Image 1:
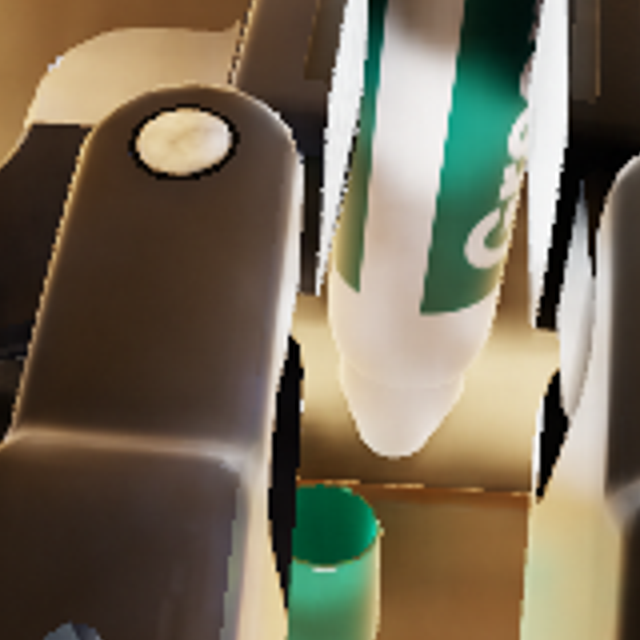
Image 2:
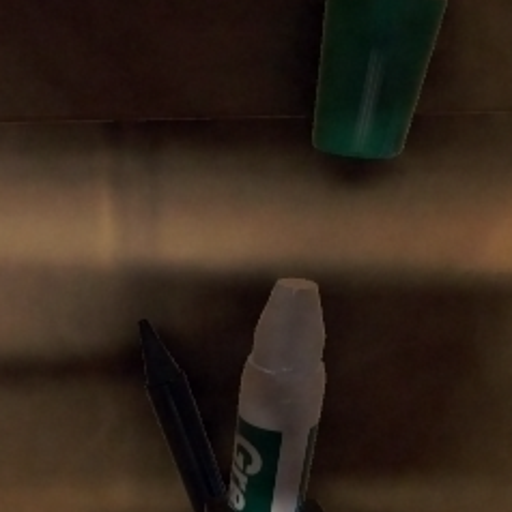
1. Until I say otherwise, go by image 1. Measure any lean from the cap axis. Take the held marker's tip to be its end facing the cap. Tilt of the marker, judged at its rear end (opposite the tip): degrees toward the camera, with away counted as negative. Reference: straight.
6°
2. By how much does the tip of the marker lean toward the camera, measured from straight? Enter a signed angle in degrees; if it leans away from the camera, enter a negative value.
-6°
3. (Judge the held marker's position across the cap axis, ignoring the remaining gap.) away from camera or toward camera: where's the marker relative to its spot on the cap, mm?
toward camera, 4.9 mm
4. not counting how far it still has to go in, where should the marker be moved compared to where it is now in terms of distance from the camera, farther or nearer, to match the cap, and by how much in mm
farther, 4.9 mm
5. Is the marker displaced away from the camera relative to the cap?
No
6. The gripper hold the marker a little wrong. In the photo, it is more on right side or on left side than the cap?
Right side
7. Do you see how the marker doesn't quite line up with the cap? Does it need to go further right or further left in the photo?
It needs to go further left.
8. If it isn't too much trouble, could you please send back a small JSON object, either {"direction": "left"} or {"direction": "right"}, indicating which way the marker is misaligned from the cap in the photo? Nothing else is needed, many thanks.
{"direction": "right"}
